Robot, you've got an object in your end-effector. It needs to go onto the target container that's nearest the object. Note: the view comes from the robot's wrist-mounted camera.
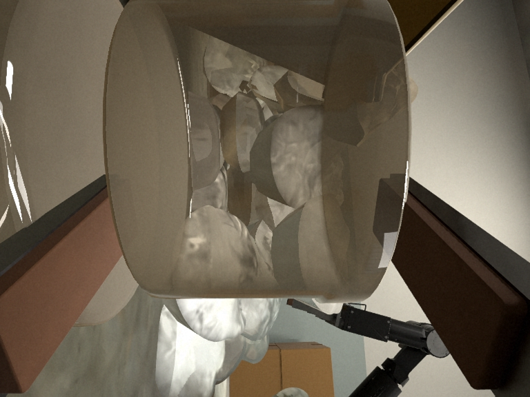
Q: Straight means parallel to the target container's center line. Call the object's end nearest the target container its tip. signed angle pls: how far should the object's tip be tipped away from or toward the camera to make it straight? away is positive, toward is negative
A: -2°
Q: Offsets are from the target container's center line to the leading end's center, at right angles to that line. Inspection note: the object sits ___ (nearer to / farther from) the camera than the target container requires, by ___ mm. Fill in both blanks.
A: Farther from, 10 mm
